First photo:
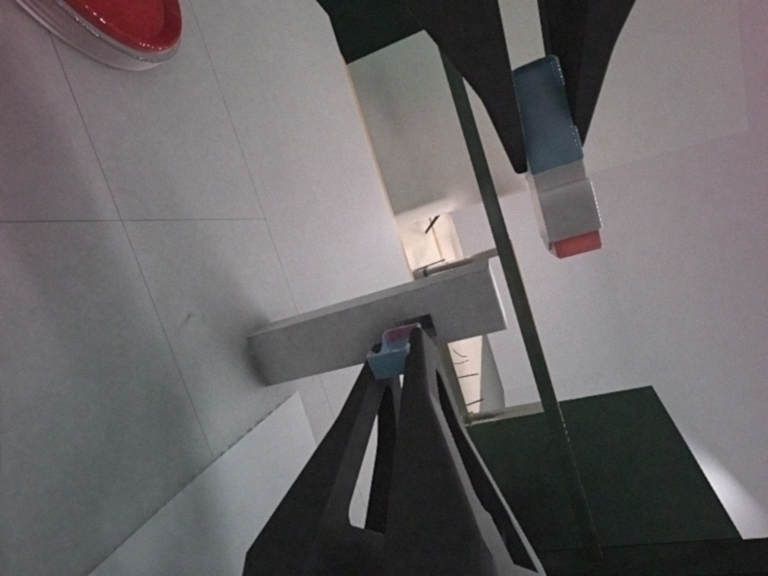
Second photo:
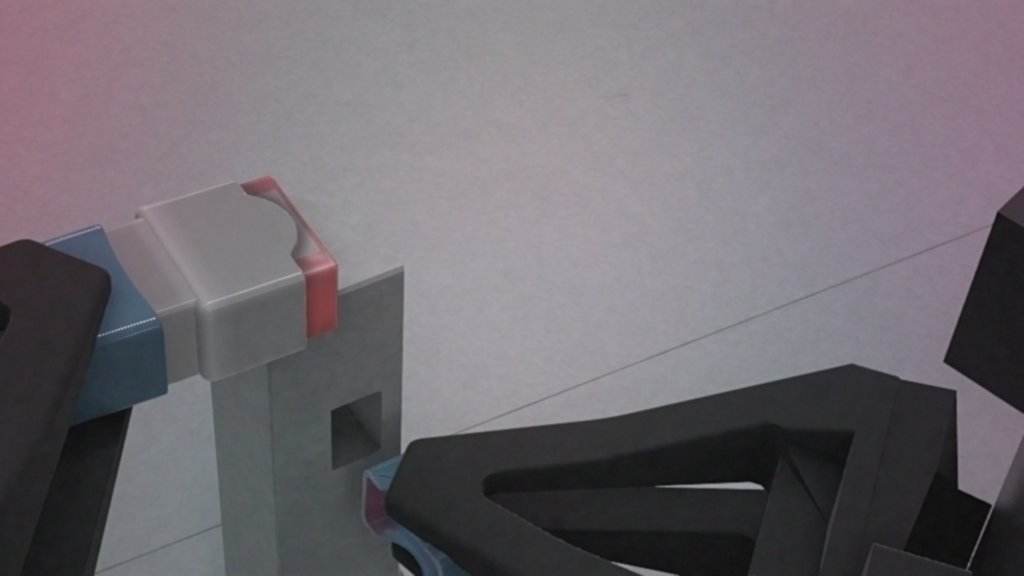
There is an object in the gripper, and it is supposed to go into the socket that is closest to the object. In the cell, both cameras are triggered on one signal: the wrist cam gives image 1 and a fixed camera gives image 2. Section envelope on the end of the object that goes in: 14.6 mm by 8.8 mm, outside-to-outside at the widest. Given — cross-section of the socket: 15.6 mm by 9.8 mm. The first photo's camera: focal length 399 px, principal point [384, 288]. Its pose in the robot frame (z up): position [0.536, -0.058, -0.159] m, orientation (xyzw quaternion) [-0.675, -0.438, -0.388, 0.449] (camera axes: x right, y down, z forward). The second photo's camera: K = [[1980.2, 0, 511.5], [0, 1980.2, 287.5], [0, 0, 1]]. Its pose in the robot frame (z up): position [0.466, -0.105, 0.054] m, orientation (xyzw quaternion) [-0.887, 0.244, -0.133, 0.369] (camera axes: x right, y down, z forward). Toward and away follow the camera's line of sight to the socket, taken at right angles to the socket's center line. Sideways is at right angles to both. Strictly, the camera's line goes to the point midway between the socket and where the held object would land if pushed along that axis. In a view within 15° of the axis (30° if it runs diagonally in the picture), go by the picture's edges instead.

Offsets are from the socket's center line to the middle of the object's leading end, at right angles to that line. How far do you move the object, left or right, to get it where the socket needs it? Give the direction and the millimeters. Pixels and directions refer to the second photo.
1.6 mm right

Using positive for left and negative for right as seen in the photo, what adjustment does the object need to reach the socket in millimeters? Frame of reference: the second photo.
-1.6 mm

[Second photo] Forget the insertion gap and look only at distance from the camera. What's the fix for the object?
Move it toward the camera.

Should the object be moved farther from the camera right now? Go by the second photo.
No

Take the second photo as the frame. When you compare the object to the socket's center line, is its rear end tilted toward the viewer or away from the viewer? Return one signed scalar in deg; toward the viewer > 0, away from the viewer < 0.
-5

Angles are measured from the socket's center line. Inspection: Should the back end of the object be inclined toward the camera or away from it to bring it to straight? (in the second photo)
The back end should be inclined 5° toward the camera.

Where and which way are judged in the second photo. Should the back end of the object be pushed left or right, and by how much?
Left, 2°

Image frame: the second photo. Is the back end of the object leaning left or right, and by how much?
Right, 2°

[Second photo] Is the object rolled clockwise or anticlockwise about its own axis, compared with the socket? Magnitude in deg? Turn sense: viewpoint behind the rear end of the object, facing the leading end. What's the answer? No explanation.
0 deg

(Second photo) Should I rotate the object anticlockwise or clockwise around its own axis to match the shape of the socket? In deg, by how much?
0 deg
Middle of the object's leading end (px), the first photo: [406, 336]
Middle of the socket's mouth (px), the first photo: [415, 329]
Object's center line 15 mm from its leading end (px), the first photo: [396, 354]
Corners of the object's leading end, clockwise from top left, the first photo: [385, 330], [420, 322], [428, 343], [392, 350]
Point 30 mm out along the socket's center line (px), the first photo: [400, 357]
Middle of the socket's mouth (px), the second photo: [356, 430]
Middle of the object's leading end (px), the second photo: [383, 482]
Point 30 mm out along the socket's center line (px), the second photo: [446, 551]
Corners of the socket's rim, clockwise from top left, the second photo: [330, 410], [381, 389], [381, 450], [331, 471]
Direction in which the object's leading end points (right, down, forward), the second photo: [-0.59, -0.63, 0.51]
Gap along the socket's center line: 11.4 mm
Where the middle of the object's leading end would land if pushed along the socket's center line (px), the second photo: [350, 437]
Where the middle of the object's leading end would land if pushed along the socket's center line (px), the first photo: [411, 327]
